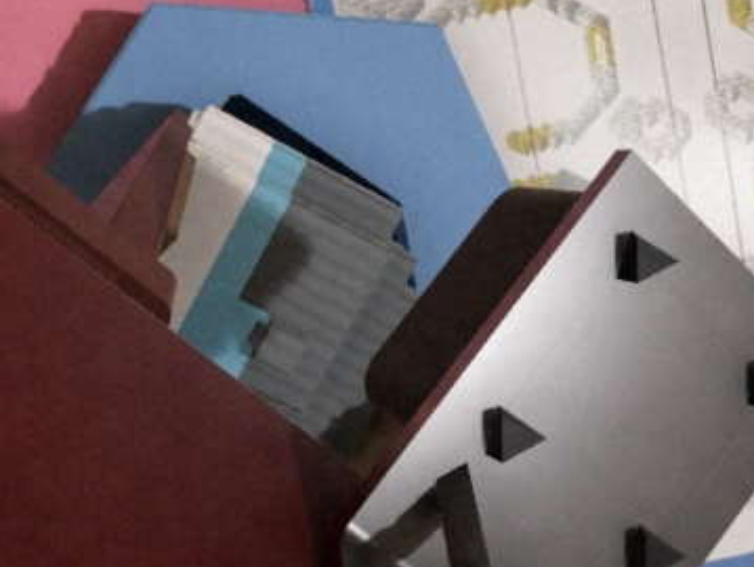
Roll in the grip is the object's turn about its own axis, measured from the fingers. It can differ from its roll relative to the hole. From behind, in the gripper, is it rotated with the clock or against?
against
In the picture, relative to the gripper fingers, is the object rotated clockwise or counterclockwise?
It's rotated counterclockwise.
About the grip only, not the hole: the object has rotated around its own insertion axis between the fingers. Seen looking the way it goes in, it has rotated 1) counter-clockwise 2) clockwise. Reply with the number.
1
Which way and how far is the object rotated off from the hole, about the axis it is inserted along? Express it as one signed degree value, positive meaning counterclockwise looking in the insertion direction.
+6°
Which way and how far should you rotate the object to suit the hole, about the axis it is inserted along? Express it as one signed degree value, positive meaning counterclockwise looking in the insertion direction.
-6°
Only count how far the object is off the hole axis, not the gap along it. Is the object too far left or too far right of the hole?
left
